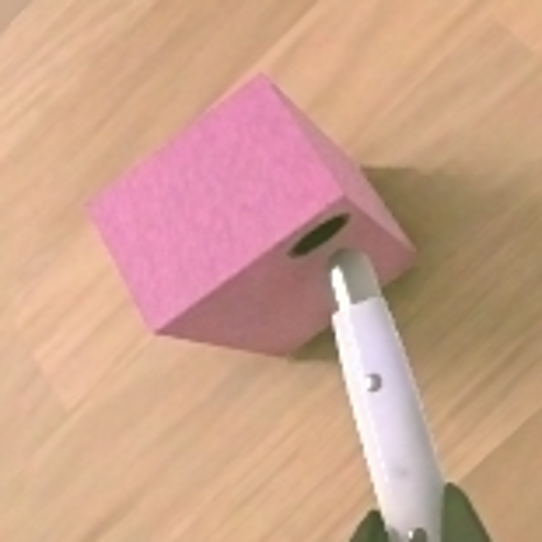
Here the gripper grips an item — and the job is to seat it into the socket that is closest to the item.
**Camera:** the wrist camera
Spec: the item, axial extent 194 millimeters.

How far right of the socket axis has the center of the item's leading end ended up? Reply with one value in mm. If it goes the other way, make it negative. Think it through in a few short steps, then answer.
Leading end at (341, 249), socket at (319, 235)
Gap along the axis ≈ 5.0 mm
Pushed straight in, it lands at (330, 232)
Its miss has a component of 10.8 px right
Scale that way ≈ 4.15 px/mm
Offset = 10.8 / 4.15 = 2.6 mm
Final answer: 2.6

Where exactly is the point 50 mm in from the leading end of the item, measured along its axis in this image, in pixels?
(403, 457)

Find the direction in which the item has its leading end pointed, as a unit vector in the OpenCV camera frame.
[-0.27, -0.87, 0.41]

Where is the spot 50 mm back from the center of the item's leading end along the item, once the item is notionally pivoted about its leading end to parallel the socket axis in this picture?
(459, 431)

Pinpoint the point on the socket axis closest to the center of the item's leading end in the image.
(330, 252)
